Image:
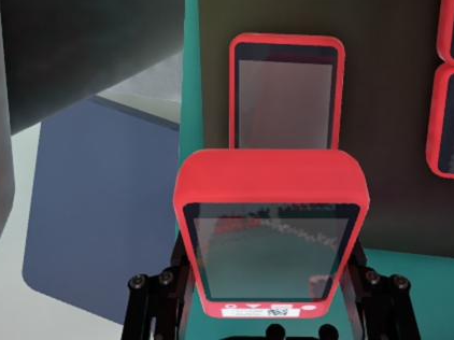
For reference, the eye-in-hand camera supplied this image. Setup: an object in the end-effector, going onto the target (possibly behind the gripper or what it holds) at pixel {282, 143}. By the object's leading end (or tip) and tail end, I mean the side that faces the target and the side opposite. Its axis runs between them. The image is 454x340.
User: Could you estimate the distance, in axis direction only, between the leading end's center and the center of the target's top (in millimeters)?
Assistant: 54.3 mm
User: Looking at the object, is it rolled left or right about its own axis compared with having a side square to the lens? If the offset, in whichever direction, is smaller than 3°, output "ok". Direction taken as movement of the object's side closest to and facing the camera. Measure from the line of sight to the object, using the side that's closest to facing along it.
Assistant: ok
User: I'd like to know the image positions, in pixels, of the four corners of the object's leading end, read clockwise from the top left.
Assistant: (188, 145), (353, 145), (316, 273), (213, 273)
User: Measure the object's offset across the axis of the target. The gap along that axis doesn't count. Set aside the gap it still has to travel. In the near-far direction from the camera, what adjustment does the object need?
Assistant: Move it nearer the camera.
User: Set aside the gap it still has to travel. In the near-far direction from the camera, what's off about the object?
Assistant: It's too far from the camera.
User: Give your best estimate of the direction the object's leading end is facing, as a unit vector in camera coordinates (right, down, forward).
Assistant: [0.00, -0.69, 0.72]
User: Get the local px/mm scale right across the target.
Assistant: 1.8
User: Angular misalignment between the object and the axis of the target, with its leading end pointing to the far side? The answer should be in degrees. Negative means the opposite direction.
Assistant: -27
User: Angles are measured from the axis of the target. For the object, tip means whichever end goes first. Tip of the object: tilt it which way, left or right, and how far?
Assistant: 15° to the right
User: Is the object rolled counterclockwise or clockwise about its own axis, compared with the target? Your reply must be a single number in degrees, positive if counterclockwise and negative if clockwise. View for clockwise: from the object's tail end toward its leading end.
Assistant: -2
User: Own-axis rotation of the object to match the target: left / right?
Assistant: Left
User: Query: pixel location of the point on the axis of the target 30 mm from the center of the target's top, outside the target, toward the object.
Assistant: (275, 168)
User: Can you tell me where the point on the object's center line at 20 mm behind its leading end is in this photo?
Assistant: (267, 271)
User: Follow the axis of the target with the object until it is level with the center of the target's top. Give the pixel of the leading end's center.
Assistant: (281, 167)
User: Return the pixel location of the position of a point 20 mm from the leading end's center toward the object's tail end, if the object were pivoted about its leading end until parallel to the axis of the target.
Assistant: (259, 254)
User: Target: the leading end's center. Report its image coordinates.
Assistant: (267, 224)
